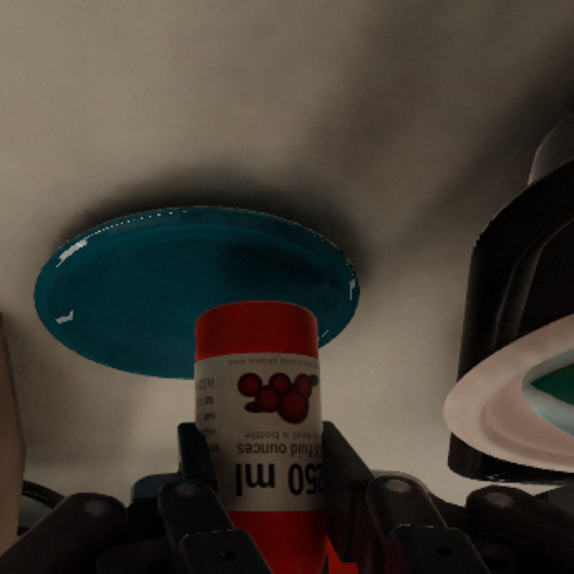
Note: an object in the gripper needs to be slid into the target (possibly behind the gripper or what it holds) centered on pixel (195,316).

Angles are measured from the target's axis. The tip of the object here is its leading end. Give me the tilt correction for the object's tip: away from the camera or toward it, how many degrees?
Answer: Away from the camera, 15°
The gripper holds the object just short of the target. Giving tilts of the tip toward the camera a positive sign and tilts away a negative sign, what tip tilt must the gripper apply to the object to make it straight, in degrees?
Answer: -15°
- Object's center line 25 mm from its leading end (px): [257, 402]
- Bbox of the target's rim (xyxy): [50, 227, 340, 374]
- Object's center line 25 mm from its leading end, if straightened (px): [259, 395]
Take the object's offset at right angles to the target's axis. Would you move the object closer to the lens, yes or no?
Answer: No
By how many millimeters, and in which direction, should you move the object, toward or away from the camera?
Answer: 14.3 mm away from the camera
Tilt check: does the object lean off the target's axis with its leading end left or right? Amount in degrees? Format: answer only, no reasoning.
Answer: 1° right
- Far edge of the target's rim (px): [202, 375]
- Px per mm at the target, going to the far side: 1.6
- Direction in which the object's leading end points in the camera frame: [0.00, -0.98, 0.18]
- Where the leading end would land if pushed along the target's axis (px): [253, 289]
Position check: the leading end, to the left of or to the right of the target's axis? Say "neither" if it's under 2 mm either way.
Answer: Right
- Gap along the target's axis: 8.0 mm
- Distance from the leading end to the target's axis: 22.6 mm
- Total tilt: 15°
